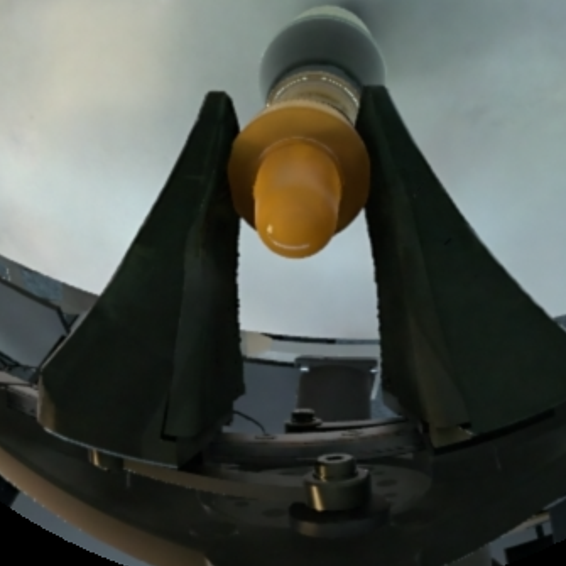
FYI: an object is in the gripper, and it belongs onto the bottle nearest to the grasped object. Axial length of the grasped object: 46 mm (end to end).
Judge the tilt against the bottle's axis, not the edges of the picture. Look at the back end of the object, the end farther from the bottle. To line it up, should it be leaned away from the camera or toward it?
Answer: Away
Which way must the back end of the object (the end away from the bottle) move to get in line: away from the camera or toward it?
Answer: Away from the camera
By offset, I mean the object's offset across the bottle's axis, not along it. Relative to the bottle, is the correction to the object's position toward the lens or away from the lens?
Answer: Toward the lens
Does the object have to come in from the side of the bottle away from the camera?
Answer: Yes
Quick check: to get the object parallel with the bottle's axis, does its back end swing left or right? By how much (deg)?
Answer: Left, 2°
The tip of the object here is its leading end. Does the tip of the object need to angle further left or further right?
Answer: Further right
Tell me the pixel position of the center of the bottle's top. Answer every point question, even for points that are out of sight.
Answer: [310, 145]
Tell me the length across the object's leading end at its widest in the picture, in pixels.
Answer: 124 px
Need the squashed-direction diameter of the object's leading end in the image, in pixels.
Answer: 118 px
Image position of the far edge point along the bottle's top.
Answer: [301, 186]
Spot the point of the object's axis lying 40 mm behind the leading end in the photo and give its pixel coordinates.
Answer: [295, 217]
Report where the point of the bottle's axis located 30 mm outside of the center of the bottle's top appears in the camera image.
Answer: [297, 209]
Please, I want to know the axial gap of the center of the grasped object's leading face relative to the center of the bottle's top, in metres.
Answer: 0.0050 m
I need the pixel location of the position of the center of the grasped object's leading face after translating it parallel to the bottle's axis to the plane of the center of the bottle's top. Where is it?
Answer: [301, 150]
